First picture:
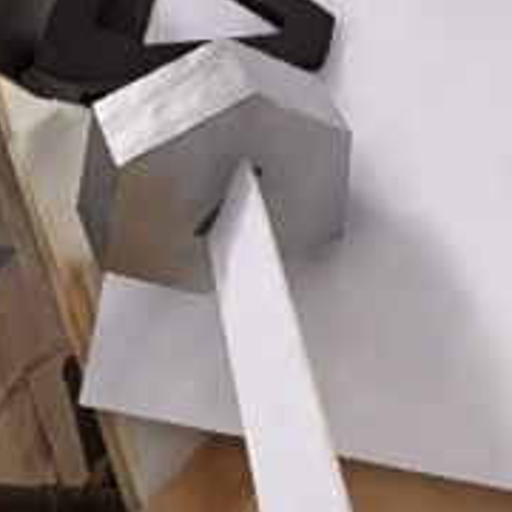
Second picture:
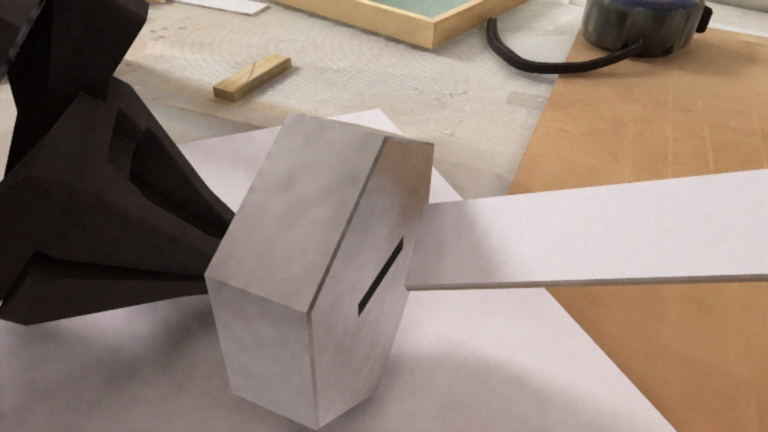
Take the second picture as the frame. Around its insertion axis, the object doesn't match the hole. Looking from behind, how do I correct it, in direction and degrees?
Clockwise by 15°

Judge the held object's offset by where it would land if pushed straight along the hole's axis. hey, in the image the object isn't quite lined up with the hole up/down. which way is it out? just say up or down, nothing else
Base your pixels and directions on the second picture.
up

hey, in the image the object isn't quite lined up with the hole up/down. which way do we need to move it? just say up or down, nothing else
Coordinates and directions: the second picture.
down

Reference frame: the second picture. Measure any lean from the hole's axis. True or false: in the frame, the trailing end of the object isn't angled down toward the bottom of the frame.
True

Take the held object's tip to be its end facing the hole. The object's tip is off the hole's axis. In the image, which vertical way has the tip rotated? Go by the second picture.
Down

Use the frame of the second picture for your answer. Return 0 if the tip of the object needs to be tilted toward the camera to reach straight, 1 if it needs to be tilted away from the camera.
0

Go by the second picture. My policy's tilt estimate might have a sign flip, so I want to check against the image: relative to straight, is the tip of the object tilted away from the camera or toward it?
The tip is tilted away from the camera.

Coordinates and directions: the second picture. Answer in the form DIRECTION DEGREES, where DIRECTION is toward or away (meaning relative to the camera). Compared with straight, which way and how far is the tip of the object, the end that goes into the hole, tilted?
away 12
